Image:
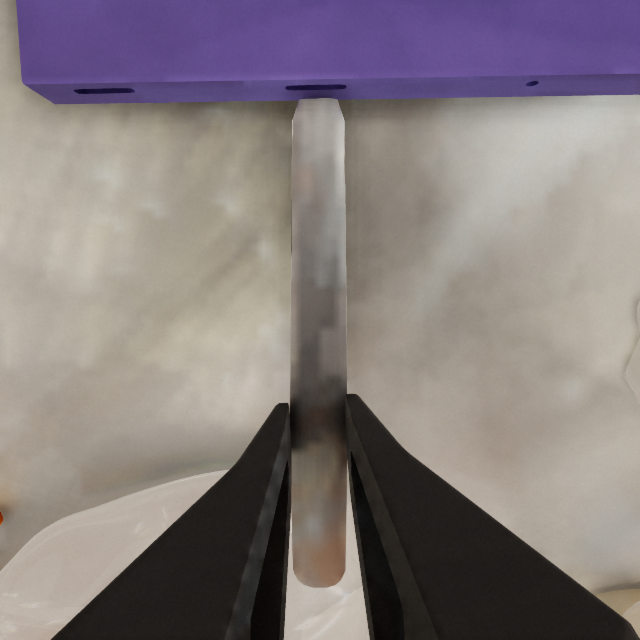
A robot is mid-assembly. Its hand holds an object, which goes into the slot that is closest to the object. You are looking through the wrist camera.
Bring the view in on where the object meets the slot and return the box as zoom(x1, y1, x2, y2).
zoom(180, 40, 410, 270)
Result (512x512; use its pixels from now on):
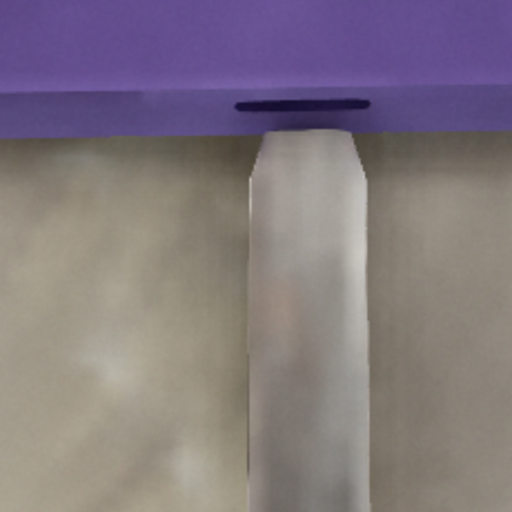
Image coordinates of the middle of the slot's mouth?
(302, 105)
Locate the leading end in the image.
(307, 130)
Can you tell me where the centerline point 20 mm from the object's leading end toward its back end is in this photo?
(308, 352)
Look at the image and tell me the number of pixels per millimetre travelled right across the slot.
11.2
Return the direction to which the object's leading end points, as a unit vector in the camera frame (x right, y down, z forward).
[0.00, -0.94, -0.35]
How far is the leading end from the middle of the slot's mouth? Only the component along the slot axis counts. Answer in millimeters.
0.6 mm
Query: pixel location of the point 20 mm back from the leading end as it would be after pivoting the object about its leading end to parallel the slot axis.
(309, 349)
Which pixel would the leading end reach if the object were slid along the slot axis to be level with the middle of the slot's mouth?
(307, 123)
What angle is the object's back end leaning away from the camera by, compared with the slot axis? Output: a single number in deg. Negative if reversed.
15
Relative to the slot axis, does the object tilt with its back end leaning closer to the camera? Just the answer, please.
no
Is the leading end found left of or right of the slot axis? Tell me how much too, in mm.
0.5 mm right
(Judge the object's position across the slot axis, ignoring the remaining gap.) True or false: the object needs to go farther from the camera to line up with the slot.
False
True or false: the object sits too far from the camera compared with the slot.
True
